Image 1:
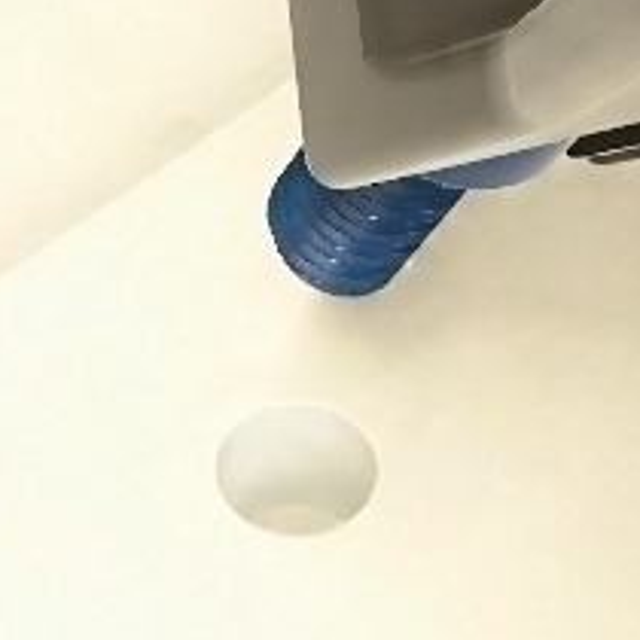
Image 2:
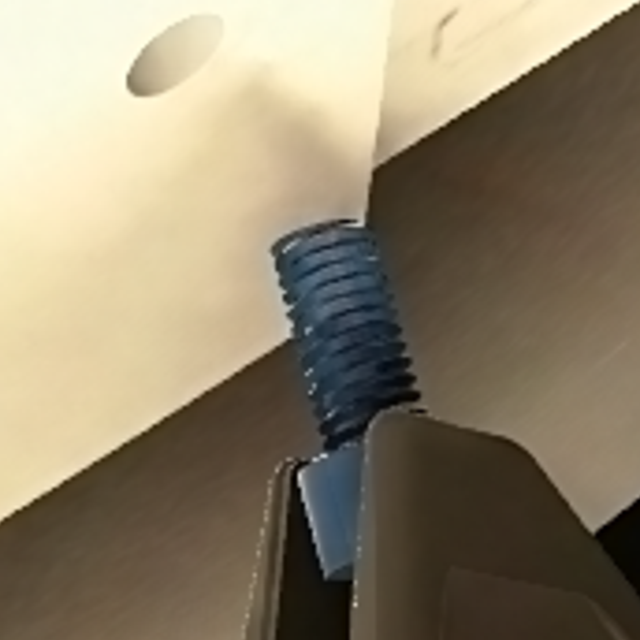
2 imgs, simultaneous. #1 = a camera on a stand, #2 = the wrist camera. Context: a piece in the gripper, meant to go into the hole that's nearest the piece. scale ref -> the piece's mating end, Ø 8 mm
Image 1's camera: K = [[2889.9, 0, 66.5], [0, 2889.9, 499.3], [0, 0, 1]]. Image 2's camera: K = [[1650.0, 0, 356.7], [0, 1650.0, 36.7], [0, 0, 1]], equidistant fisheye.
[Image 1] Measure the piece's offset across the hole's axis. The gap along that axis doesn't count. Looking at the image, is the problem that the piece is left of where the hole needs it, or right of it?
It's right of it.
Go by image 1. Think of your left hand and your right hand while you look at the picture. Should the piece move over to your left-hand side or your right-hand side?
It should move over to the left-hand side.
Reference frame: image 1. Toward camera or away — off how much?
3.2 mm away from the camera.
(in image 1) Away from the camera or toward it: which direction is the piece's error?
Away from the camera.
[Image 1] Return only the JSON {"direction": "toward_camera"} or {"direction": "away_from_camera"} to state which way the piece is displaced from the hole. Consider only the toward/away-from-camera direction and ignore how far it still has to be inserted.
{"direction": "away_from_camera"}
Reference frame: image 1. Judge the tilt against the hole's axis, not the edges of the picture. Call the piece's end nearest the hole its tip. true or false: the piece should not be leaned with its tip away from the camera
true
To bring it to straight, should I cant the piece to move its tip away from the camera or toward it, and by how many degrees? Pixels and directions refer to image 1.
Tip toward the camera, 11°
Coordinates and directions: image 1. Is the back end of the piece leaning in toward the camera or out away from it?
toward
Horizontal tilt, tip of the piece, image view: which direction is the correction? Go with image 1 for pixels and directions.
Right
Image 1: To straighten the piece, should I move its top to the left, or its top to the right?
Top to the left
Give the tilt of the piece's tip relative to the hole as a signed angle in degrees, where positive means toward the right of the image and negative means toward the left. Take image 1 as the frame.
-19°
